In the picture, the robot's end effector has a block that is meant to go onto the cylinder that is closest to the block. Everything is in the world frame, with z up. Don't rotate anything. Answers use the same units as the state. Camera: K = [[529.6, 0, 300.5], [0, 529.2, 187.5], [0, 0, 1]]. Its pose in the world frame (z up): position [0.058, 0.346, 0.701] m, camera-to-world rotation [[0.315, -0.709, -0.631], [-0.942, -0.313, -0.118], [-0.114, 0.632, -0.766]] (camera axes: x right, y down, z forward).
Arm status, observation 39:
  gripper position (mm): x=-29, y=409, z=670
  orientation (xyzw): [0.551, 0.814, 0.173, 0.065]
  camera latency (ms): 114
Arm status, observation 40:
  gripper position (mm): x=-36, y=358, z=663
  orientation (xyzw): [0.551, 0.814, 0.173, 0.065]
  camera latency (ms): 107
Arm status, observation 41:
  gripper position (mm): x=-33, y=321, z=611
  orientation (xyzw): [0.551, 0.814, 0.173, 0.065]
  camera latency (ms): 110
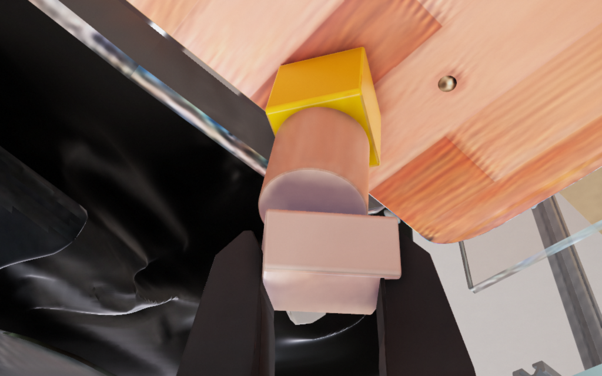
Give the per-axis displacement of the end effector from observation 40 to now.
x=3, y=-37, z=-52

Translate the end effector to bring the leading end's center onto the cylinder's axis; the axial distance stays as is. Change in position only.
x=-2, y=3, z=0

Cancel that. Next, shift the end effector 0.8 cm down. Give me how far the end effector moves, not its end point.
x=0, y=0, z=-8
